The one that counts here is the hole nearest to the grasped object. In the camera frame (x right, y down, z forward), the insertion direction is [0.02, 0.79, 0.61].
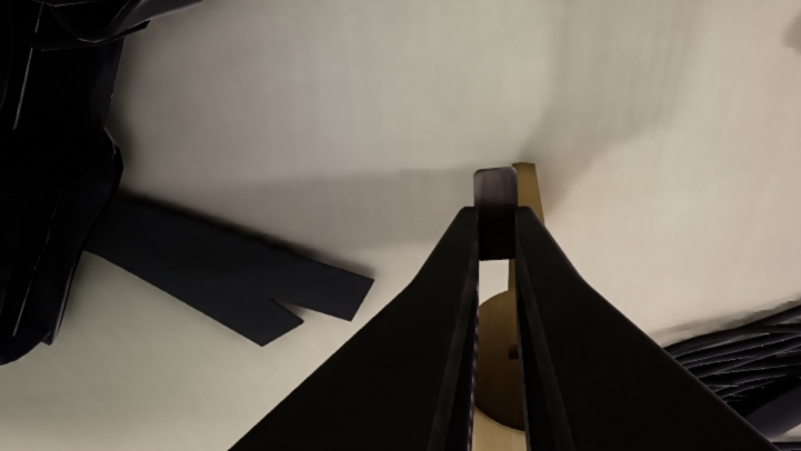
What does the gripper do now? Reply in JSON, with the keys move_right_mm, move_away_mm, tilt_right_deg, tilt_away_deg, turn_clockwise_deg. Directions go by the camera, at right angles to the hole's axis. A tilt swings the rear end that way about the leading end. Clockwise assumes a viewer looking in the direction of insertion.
{"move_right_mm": 7.9, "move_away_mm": -13.2, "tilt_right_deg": 1, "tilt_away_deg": -16, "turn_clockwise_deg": 2}
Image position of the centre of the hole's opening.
(536, 351)
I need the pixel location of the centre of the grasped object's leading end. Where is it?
(496, 258)
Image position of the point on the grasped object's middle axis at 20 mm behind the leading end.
(493, 169)
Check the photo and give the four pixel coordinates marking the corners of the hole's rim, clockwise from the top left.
(508, 344), (563, 343), (564, 358), (508, 359)
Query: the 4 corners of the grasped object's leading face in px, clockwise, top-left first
(474, 257), (518, 255), (519, 259), (474, 261)
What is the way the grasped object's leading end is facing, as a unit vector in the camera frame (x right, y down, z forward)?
[0.03, 0.93, 0.36]
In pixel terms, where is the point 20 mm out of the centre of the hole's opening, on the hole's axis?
(538, 287)
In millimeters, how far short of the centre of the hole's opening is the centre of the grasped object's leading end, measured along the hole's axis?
13.0 mm
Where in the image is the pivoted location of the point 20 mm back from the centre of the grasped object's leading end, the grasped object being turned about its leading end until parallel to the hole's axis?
(494, 185)
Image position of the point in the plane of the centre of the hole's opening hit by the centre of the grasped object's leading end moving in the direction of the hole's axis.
(498, 298)
